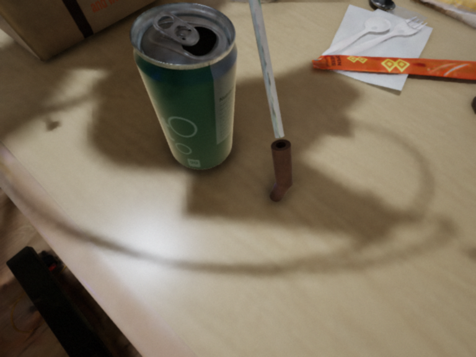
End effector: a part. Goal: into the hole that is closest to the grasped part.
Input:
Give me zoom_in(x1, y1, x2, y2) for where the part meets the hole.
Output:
zoom_in(230, 70, 330, 170)
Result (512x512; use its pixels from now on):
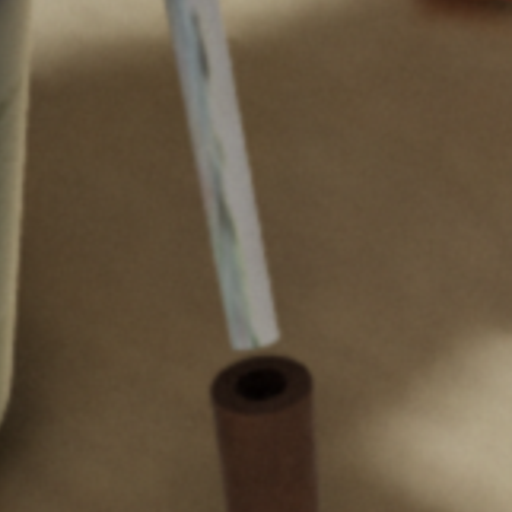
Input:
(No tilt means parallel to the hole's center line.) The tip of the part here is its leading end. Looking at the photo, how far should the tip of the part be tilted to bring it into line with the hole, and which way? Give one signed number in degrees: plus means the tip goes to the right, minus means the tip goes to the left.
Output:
-5°
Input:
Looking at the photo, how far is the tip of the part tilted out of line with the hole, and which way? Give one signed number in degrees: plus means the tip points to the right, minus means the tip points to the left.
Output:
5°
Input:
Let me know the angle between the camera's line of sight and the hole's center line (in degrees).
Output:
54°
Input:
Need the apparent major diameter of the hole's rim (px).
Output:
53 px
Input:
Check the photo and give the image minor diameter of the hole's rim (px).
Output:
31 px
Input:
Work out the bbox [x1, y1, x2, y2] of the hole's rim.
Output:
[234, 369, 287, 400]
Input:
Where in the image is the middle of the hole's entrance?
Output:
(260, 384)
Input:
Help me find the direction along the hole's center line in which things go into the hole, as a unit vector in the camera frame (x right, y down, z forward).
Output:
[0.21, 0.71, 0.67]
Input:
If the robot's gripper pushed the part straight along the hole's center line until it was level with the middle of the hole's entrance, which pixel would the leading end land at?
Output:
(259, 384)
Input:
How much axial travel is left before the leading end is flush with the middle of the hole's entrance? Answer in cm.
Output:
0.64 cm
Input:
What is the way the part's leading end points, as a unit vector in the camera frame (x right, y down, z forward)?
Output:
[0.25, 0.89, 0.38]
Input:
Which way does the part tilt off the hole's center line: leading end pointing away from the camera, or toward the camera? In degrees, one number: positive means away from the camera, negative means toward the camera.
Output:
-19
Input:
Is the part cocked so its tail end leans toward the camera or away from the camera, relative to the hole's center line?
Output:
away
